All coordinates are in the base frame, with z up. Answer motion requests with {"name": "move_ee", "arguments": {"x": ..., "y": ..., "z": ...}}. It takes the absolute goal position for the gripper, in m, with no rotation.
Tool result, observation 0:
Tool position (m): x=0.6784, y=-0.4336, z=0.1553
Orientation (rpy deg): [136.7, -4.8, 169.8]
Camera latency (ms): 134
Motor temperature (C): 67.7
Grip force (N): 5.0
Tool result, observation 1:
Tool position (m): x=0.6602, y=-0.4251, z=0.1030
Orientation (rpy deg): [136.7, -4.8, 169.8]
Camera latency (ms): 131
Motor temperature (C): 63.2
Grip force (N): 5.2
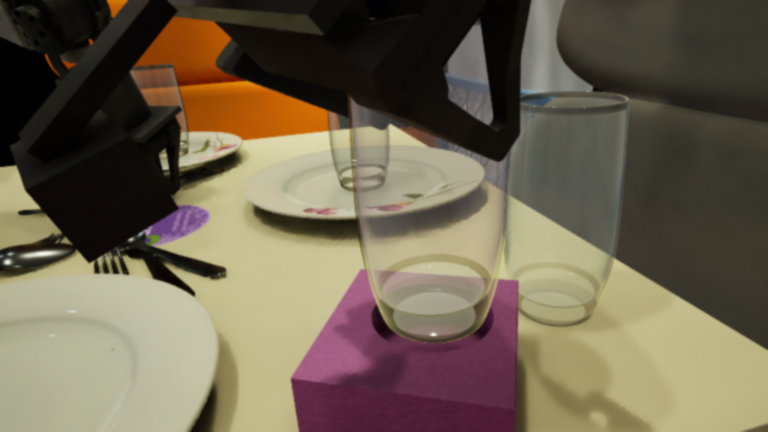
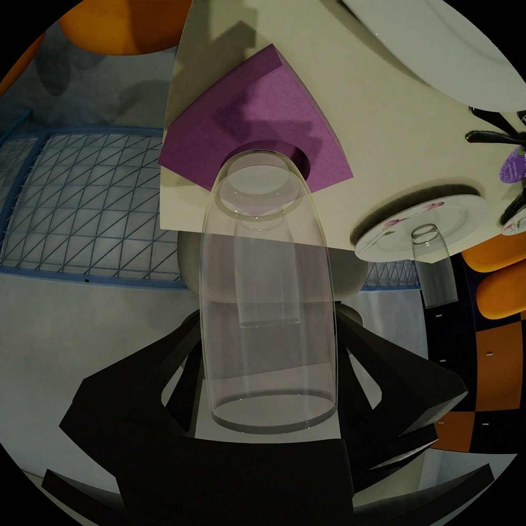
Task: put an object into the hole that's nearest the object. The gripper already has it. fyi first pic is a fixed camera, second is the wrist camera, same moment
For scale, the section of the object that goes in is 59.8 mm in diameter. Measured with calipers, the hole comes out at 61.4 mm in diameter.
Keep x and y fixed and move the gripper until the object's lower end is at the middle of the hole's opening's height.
{"name": "move_ee", "arguments": {"x": 0.6602, "y": -0.4251, "z": 0.0991}}
